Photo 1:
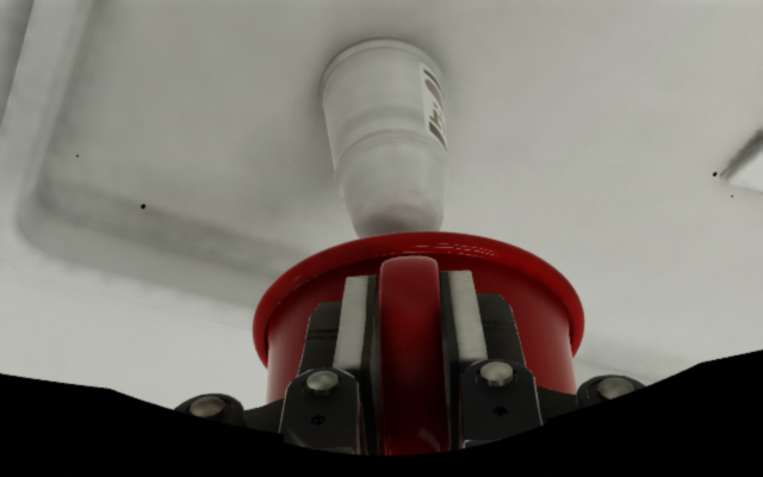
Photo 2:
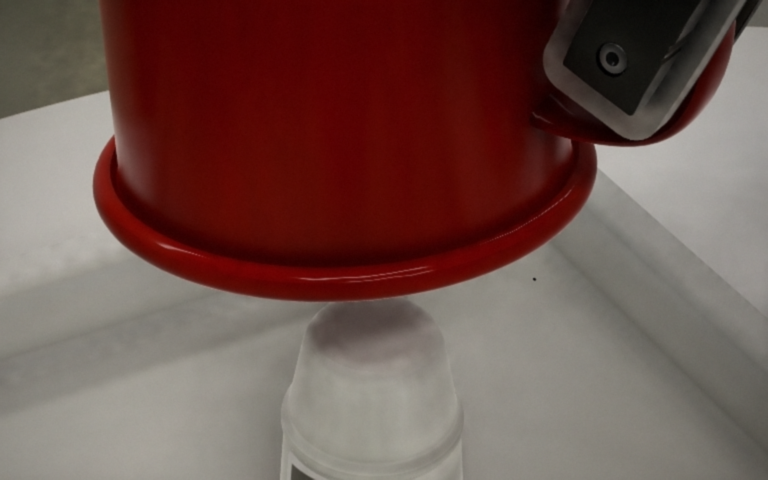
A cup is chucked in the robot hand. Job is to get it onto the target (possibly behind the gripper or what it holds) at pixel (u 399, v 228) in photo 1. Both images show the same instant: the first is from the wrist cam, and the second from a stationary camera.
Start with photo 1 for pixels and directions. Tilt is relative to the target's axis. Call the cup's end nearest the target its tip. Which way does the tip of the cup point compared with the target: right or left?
Right
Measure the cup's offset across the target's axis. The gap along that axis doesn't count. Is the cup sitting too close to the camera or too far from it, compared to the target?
Too far
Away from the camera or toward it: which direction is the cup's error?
Away from the camera.
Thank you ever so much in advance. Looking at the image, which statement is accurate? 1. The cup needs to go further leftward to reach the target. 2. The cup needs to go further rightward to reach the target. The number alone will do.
1
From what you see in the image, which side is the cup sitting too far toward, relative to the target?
The right
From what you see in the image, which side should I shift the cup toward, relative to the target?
The left
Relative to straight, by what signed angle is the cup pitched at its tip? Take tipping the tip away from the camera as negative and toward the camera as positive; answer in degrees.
+6.2°
